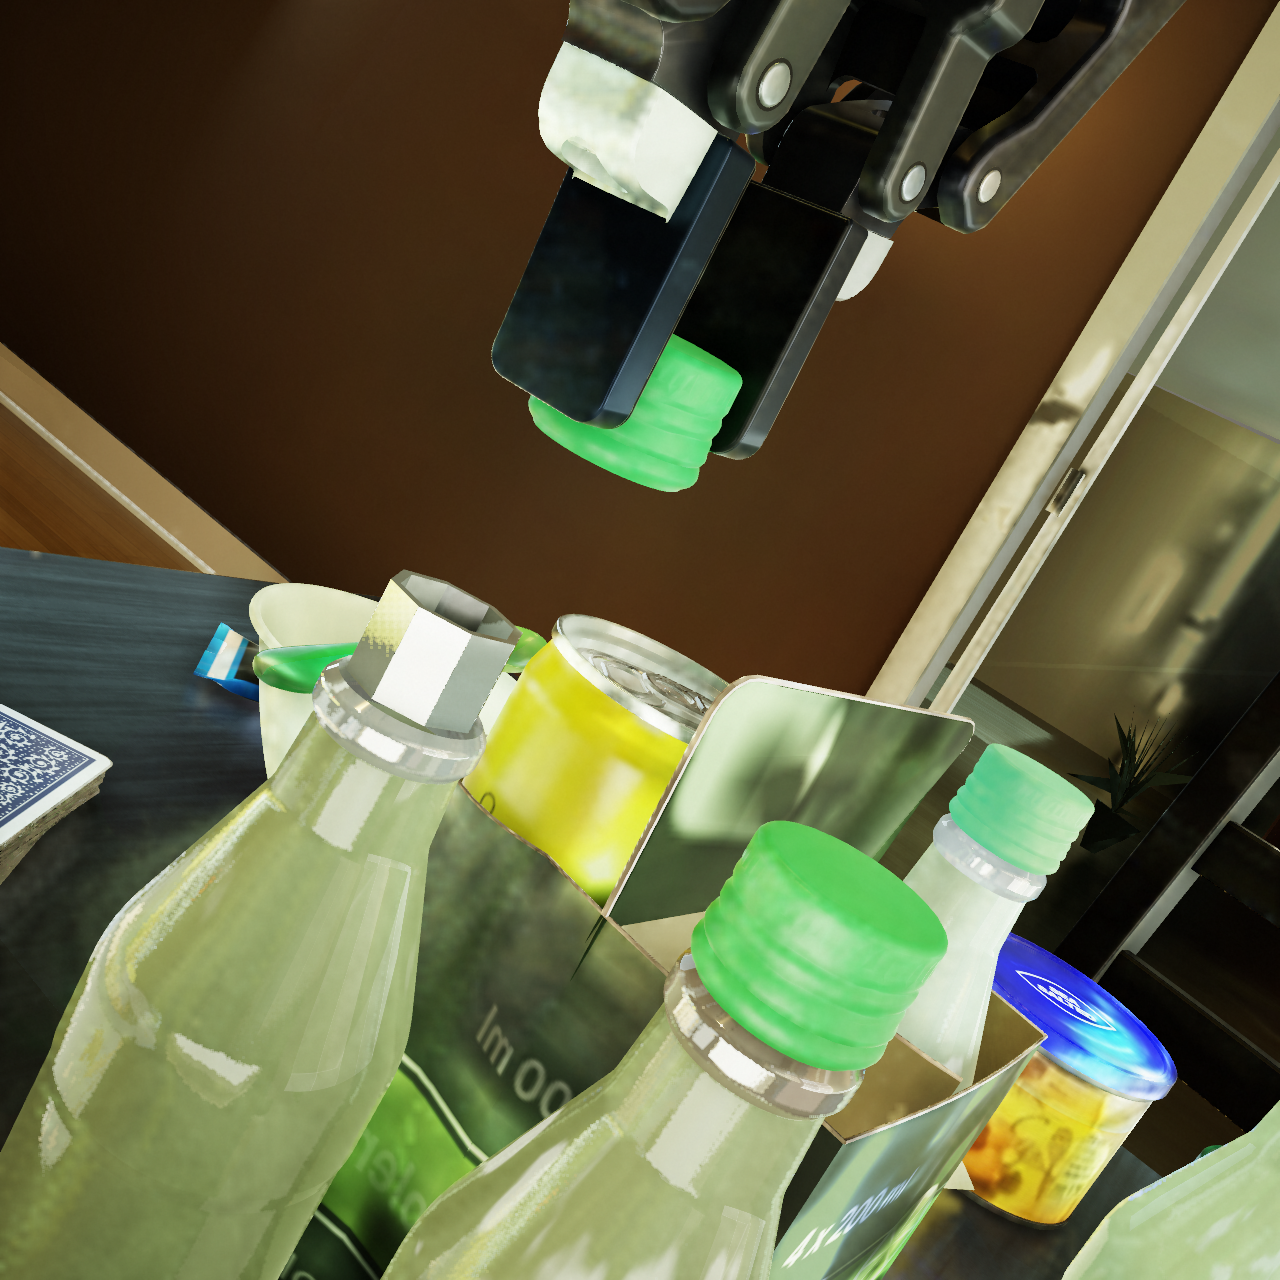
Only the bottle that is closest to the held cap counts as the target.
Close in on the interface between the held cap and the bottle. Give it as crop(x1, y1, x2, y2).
crop(270, 290, 790, 810)
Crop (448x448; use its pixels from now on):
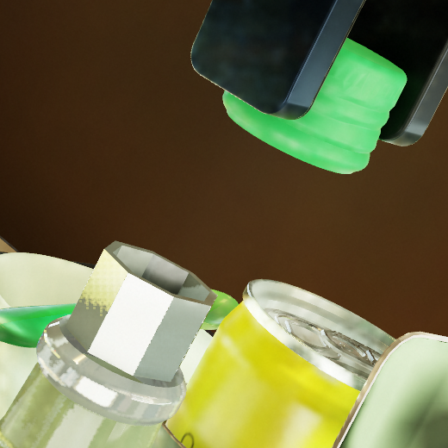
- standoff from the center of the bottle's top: 28.1 mm
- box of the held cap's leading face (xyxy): [219, 105, 359, 178]
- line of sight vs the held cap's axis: 80°
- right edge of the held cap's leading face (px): [359, 175]
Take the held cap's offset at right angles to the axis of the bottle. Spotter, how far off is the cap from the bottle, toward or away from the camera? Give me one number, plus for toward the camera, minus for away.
-6.4 mm
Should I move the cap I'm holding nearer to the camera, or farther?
I should move it nearer.
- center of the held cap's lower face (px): [290, 141]
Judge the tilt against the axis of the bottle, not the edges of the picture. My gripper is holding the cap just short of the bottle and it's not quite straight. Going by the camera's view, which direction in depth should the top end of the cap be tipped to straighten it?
Away from the camera
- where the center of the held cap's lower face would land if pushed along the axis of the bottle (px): [212, 287]
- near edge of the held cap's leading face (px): [285, 154]
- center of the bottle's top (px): [162, 272]
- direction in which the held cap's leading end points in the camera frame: [-0.44, 0.85, 0.29]
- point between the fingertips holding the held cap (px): [301, 102]
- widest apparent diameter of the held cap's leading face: 156 px
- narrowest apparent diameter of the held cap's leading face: 27 px
